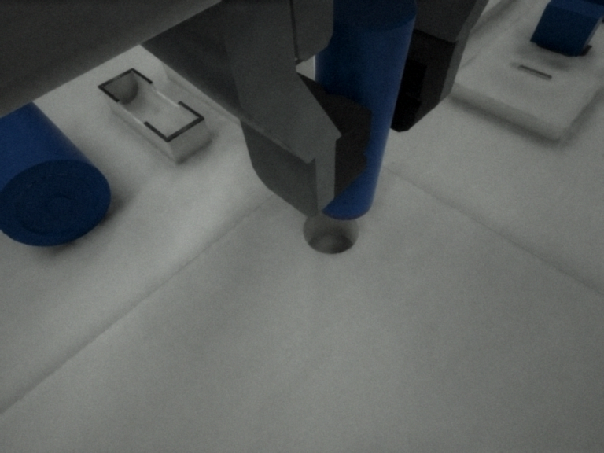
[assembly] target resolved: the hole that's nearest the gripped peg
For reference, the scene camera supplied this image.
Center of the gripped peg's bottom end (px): [343, 196]
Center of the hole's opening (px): [330, 229]
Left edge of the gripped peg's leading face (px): [313, 195]
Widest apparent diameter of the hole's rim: 56 px
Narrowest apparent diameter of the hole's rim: 45 px
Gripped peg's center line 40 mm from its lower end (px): [360, 60]
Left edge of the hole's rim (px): [303, 228]
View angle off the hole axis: 34 degrees
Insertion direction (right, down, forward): [0.05, 0.57, 0.82]
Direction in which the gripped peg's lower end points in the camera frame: [0.02, 0.54, 0.84]
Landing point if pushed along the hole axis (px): [341, 227]
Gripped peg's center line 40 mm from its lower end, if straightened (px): [352, 57]
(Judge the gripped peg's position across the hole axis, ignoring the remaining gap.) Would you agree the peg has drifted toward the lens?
No
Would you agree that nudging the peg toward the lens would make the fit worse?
No
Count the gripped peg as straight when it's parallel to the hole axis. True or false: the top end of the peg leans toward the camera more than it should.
True
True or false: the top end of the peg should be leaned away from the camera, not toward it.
True
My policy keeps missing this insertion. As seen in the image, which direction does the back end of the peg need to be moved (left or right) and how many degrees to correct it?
Left, 2 degrees
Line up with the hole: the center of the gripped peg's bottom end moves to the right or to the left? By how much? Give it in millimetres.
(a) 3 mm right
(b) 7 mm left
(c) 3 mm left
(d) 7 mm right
c
